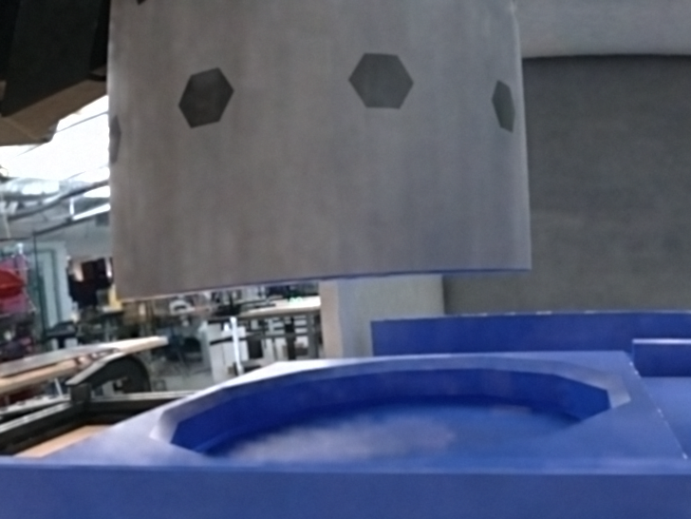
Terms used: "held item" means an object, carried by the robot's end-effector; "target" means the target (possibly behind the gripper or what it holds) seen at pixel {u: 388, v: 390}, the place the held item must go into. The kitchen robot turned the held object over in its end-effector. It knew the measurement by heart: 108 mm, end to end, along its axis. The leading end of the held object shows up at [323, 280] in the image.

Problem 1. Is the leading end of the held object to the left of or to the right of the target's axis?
Left

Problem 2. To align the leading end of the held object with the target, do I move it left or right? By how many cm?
Right, 0.80 cm

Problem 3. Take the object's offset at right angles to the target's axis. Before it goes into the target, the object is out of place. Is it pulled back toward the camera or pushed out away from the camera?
Pushed out

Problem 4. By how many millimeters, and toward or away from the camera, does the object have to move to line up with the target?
2.0 mm toward the camera.

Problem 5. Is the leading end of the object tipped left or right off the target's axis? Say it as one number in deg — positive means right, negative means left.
-1

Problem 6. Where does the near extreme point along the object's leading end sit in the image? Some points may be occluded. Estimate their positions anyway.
[309, 280]

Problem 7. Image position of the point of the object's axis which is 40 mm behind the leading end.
[313, 18]

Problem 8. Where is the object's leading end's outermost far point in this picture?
[330, 281]

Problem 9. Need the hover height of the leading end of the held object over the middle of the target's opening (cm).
1.63 cm

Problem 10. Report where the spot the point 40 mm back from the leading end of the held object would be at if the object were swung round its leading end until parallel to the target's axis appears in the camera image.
[307, 18]

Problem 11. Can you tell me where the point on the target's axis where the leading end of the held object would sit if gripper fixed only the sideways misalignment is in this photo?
[379, 275]

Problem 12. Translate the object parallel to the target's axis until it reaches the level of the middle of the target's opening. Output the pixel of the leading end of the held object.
[333, 393]
